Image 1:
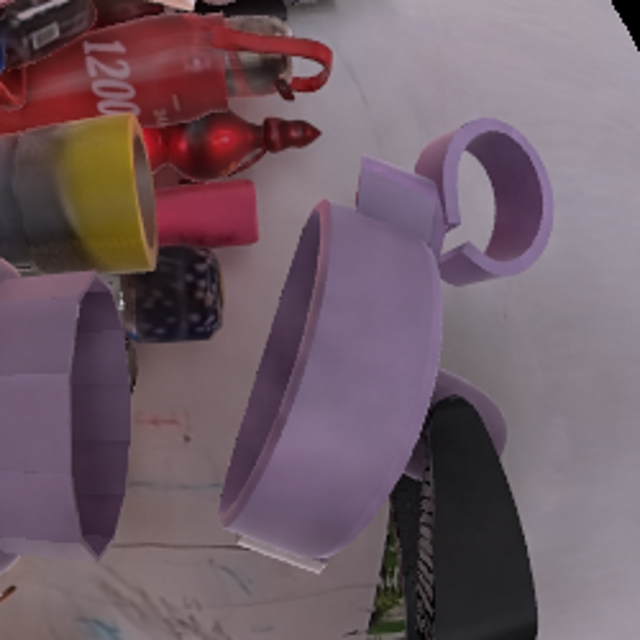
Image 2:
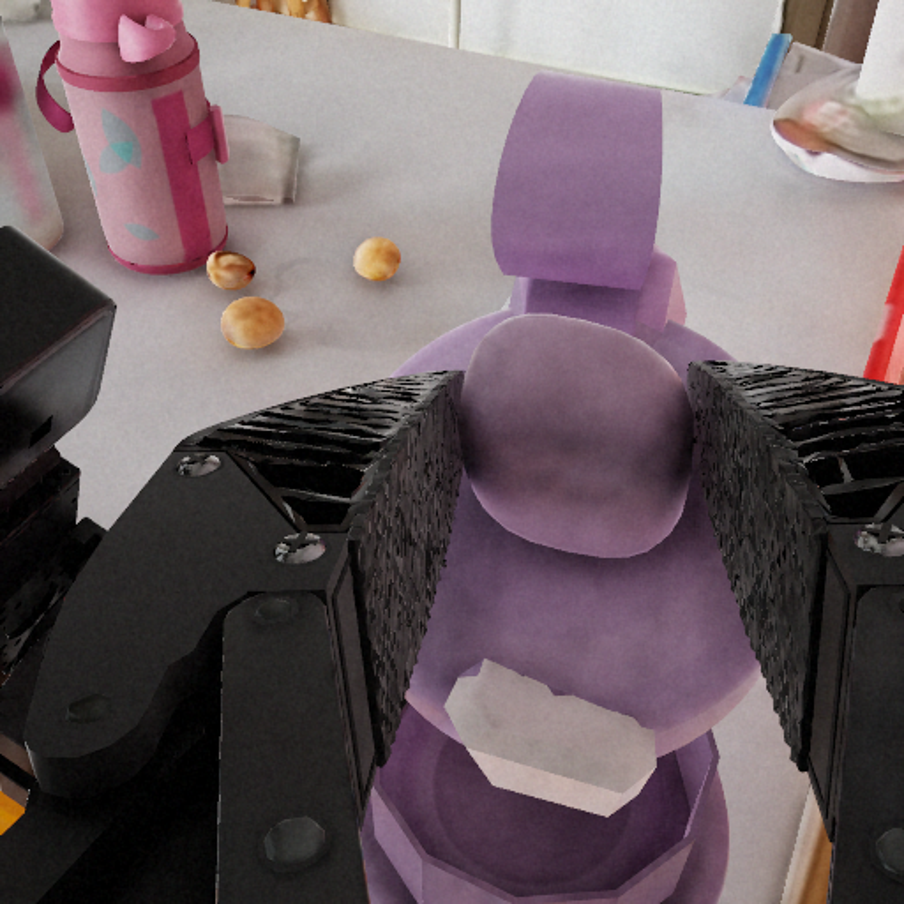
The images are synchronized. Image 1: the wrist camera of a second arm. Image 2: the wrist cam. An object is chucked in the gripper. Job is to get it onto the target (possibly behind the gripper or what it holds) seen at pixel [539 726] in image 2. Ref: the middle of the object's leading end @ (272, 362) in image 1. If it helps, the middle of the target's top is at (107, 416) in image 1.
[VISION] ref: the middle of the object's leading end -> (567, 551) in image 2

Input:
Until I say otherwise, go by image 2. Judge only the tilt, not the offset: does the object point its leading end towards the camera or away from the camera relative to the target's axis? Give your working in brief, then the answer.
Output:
Leading end at (567, 551)
50 mm back along its center line: (557, 421)
If it were straight, that would be at (596, 338)
The difference has a component of 71.7 px towards the camera
At about 4.33 px/mm, that's 71.7 / 4.33 = 16.6 mm
Its tail end leans asin(16.6 / 50) = 19° that way, so its leading end points away from the camera
=> Away
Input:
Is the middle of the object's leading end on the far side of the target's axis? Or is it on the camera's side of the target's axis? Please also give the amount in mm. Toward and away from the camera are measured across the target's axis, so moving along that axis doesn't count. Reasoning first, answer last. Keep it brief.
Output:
Image 2: leading end at (567, 551), target at (539, 726)
Image 1: leading end at (272, 362), target at (107, 416)
Let g be the gap along the axis, d the offset away from image 2's camera, and s the offset to the right in image 2
s ≈ 0.8 mm
In image 2 it looks 32.2 mm out along the axis: 0.51 g + 0.86 d = 32.2
In image 1 it looks 40.2 mm out along the axis: 0.98 g - 0.06 d + 0.2 s = 40.2
Solving: g = 41.6 mm, d = 12.7 mm
=> Far side, 12.7 mm
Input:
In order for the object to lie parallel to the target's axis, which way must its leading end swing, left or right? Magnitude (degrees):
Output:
Left, 4°
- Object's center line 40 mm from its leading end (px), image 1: (414, 417)
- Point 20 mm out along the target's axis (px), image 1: (185, 416)
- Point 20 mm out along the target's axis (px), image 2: (546, 672)
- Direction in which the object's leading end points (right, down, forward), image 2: [0.13, 0.46, 0.88]
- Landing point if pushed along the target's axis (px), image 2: (550, 676)
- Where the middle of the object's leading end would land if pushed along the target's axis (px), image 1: (105, 367)
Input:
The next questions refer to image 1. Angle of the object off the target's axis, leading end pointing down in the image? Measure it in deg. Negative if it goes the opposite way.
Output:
-20
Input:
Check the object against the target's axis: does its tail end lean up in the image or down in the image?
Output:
Down
